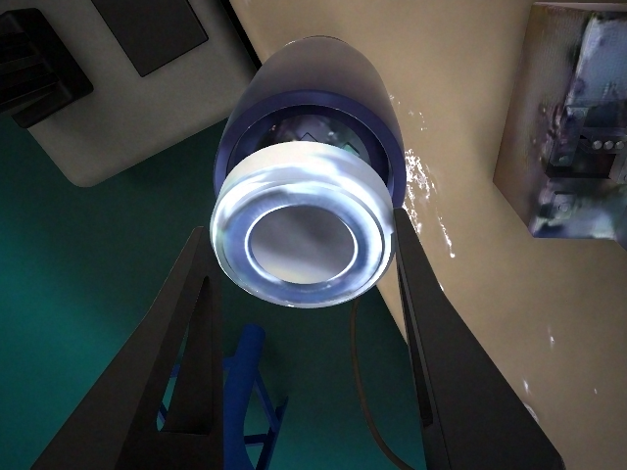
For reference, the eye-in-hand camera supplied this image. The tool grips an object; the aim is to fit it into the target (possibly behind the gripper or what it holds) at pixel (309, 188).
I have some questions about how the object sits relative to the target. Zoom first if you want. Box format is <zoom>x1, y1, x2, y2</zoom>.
<zoom>140, 50, 470, 380</zoom>
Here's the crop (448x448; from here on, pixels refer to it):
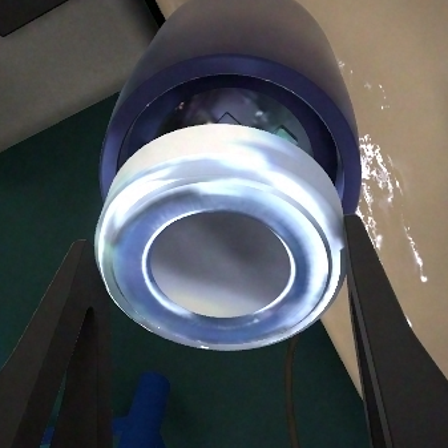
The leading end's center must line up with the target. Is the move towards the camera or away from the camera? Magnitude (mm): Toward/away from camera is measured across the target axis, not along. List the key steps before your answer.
Leading end at (223, 231), target at (229, 188)
Gap along the axis ≈ 17.7 mm
Pushed straight in, it lands at (227, 200)
Its miss has a component of 12.9 px away from the camera
Scale that way ≈ 3.3 px/mm
Offset = 12.9 / 3.3 = 3.9 mm
=> towards, 3.9 mm
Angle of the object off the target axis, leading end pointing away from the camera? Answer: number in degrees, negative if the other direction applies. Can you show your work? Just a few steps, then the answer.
Leading end at (223, 231)
10 mm back along its center line: (221, 256)
If it were straight, that would be at (221, 250)
The difference has a component of 6.0 px away from the camera
At about 3.61 px/mm, that's 6.0 / 3.61 = 1.7 mm
Its rear end leans asin(1.7 / 10) = 10° that way, so its leading end points towards the camera
=> -10
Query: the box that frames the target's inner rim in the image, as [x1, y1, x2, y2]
[116, 73, 342, 282]
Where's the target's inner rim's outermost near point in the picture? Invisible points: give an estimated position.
(242, 74)
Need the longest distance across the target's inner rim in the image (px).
227 px
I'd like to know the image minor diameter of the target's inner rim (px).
208 px
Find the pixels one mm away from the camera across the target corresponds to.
3.3
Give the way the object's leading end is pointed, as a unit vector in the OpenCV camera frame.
[0.04, -0.64, 0.77]
